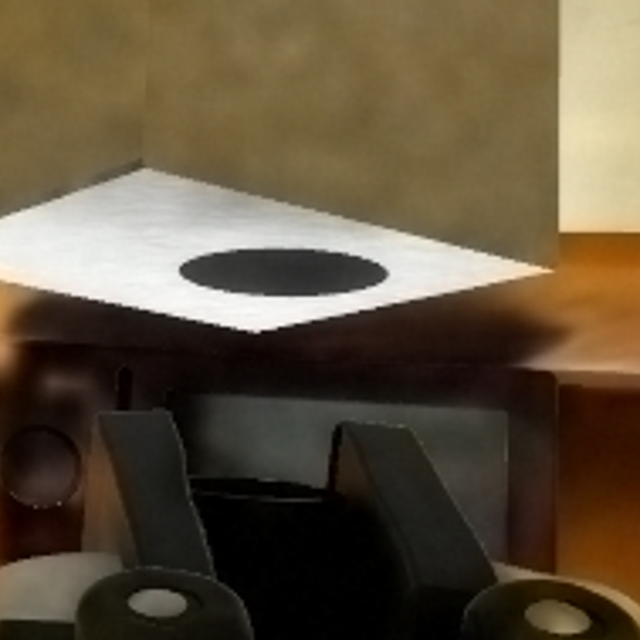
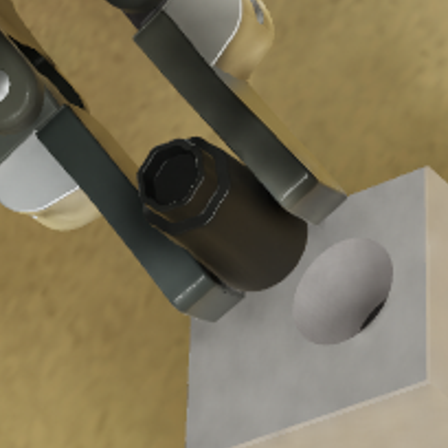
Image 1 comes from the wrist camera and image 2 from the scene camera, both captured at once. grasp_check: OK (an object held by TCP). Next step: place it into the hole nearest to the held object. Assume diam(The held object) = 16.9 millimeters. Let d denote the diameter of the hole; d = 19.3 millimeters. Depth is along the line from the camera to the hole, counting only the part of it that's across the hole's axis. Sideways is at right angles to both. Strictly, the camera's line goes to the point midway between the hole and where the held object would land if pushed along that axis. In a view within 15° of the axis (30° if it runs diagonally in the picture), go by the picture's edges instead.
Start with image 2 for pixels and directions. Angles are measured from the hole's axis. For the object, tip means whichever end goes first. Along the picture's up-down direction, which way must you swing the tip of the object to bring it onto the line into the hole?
Downward
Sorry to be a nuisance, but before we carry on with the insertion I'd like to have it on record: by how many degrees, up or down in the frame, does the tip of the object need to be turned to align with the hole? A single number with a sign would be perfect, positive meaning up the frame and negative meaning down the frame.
-2°
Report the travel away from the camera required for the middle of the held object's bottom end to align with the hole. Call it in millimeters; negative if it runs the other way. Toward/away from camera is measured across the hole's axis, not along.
-0.1
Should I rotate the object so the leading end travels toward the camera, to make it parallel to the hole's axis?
Yes
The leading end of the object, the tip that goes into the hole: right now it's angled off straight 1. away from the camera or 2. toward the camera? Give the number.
1
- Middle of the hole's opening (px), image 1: (282, 273)
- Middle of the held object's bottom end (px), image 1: (252, 487)
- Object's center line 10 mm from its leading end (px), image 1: (245, 594)
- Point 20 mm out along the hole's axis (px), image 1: (276, 483)
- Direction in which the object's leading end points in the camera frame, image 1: [0.05, -1.00, -0.06]
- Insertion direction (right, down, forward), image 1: [0.07, -0.98, 0.18]
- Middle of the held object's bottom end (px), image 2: (259, 240)
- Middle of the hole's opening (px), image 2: (342, 291)
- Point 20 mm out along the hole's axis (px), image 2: (270, 231)
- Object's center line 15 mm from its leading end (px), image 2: (214, 207)
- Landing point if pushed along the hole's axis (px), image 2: (333, 301)
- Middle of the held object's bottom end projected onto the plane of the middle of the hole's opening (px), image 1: (259, 272)
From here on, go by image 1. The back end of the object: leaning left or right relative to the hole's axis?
Left
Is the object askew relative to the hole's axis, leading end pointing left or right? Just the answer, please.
Right
